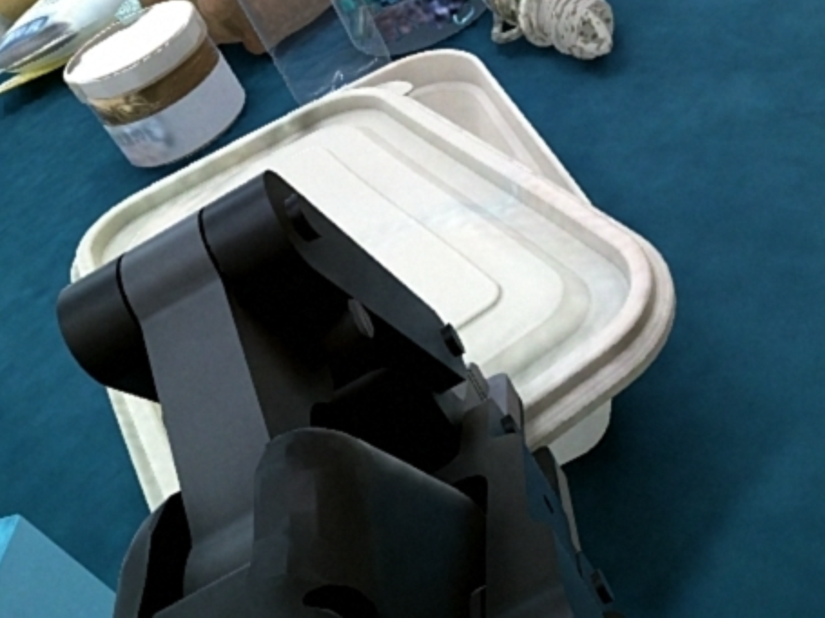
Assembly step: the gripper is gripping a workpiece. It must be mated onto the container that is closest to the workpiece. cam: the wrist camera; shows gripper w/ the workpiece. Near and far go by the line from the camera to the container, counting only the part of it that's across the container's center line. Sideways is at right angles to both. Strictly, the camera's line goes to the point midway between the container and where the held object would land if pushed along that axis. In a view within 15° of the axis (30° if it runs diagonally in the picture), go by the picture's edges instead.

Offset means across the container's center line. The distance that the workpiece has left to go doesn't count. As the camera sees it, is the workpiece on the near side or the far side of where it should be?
the near side
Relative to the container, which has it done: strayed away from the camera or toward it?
toward
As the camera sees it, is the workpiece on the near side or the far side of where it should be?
the near side
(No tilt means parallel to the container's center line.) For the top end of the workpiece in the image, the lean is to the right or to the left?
right
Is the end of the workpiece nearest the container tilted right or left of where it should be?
left
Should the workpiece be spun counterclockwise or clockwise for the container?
Clockwise
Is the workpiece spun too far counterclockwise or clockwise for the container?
Counterclockwise
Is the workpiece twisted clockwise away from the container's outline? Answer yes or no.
No
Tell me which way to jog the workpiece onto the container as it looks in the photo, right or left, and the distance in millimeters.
Right, 12 millimeters
